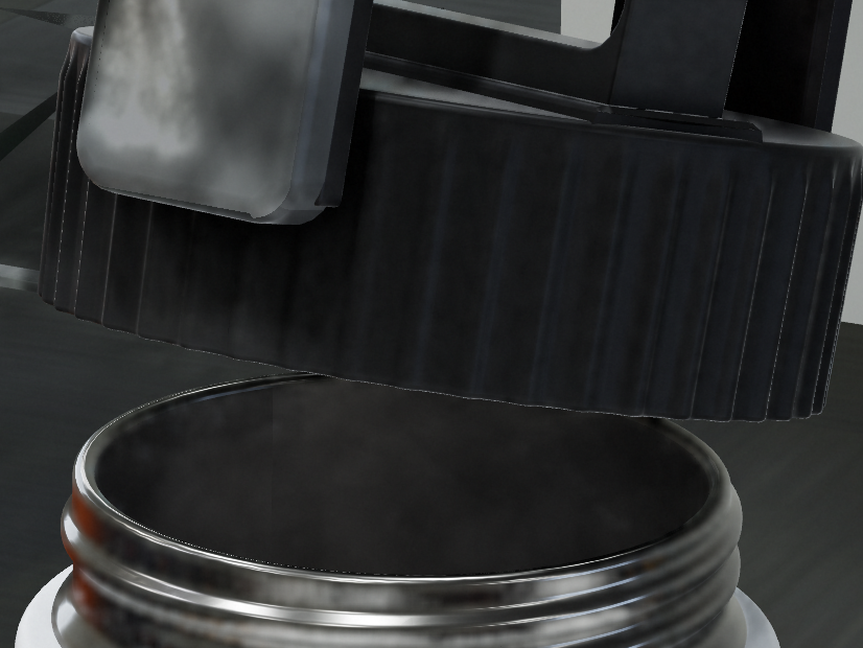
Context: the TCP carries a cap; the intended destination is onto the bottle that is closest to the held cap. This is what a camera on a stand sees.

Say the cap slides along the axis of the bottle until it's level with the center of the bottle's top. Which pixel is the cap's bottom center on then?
(427,472)
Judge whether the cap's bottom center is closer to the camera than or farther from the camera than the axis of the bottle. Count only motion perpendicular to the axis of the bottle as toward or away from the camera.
Closer
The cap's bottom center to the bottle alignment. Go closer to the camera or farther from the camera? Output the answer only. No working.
Farther
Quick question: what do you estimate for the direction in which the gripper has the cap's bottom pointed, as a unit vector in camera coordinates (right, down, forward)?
[-0.15, 0.98, 0.13]
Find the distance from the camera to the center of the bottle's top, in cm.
43.3 cm
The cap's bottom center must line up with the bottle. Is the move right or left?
Left
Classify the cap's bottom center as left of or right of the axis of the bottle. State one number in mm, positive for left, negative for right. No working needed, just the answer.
-2.2
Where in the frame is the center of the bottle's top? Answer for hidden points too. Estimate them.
(402,465)
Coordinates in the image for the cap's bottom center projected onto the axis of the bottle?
(405,345)
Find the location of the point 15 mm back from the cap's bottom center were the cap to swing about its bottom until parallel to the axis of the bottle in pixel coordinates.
(435,184)
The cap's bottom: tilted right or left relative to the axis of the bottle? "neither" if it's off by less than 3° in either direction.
Left
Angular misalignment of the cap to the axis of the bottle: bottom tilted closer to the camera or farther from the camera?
Closer
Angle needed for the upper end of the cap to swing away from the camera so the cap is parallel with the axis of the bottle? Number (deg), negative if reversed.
-12
